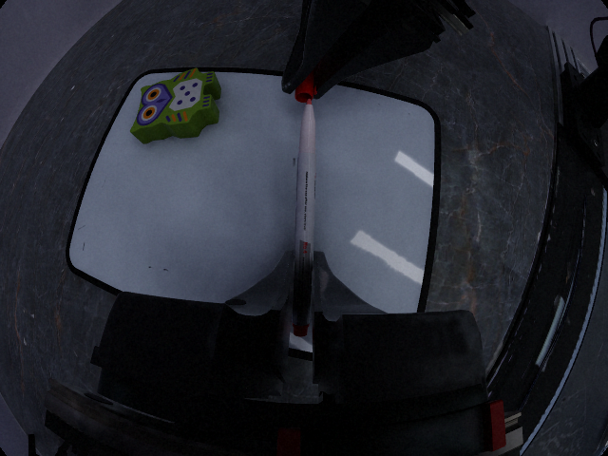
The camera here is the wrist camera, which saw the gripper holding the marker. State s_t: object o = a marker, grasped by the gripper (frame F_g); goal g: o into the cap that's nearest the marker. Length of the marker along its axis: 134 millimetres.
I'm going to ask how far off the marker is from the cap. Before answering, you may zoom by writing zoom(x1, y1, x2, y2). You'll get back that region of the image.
zoom(250, 90, 350, 190)
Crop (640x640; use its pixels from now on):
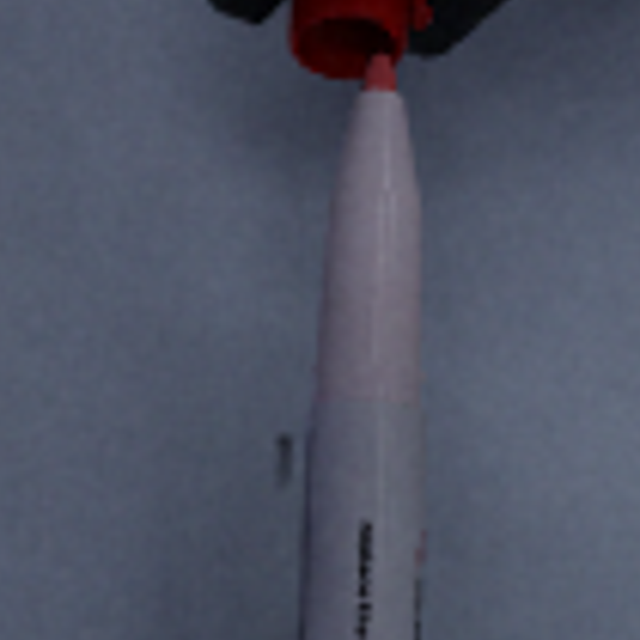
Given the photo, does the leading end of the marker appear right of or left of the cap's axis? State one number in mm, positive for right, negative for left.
3.0
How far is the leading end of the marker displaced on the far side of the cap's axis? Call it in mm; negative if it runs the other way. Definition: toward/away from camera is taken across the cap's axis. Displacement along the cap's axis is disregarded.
-3.7
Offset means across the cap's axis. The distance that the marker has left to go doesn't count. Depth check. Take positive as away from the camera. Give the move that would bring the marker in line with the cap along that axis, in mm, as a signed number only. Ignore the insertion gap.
+3.7
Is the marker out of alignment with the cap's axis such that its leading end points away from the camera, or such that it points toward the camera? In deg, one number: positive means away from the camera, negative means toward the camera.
-14
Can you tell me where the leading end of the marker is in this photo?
(381, 55)
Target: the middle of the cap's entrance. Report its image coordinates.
(346, 46)
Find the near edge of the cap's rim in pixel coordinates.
(347, 16)
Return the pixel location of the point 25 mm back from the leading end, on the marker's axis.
(371, 323)
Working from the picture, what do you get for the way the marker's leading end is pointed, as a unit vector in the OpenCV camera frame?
[0.04, -1.00, -0.08]
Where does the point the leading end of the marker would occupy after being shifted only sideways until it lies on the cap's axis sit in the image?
(345, 79)
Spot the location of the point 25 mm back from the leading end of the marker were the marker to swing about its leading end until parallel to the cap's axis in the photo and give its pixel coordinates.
(373, 294)
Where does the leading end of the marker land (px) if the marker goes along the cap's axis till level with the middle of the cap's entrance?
(382, 22)
